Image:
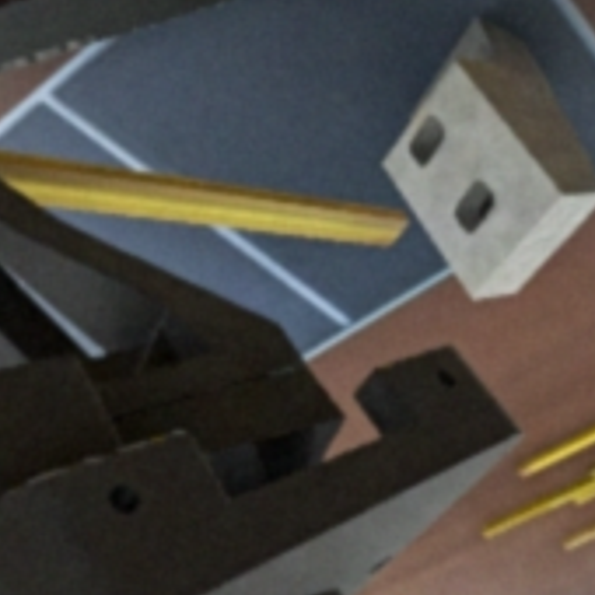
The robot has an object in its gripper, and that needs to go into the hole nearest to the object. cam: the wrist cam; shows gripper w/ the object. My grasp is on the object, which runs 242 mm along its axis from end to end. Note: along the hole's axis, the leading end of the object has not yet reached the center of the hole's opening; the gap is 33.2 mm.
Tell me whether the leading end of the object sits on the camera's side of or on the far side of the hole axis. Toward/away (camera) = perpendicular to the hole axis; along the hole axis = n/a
Camera's side
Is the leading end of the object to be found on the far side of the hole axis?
No
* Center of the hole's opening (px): [474, 206]
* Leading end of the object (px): [395, 228]
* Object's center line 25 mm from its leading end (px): [319, 218]
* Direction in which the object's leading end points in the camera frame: [0.79, 0.13, 0.61]
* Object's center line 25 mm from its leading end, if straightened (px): [319, 234]
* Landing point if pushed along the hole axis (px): [481, 221]
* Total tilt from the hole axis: 9 degrees
